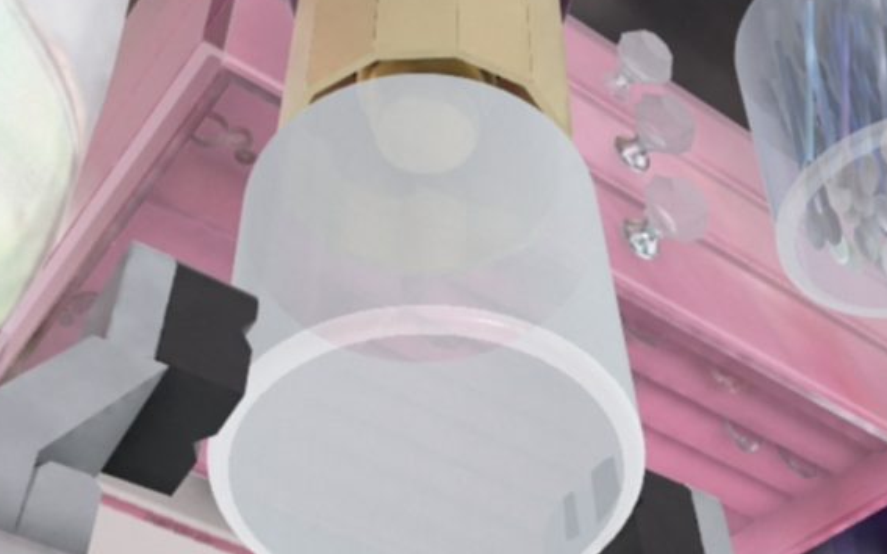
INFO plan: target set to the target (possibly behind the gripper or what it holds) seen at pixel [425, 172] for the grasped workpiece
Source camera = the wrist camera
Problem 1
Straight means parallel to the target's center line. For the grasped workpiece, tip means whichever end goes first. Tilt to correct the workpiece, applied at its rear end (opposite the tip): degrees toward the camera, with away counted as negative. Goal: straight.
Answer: -6.6°
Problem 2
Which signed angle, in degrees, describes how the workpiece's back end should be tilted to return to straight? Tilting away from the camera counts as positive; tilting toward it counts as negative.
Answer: +6.6°
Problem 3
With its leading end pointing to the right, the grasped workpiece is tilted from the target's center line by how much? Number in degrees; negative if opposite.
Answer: -1.4
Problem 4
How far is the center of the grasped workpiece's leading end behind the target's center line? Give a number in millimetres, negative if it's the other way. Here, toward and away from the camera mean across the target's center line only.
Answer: 0.4
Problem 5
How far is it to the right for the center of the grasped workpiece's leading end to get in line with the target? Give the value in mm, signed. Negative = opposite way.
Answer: 0.5
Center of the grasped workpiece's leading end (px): (419, 229)
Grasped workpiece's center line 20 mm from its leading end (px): (420, 325)
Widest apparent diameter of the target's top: 298 px
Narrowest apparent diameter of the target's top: 227 px
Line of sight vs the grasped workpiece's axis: 36.6°
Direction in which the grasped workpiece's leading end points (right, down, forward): [0.01, -0.64, 0.77]
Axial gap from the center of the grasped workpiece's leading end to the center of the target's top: 11.7 mm
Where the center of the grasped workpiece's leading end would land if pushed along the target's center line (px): (421, 174)
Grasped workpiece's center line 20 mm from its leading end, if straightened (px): (416, 338)
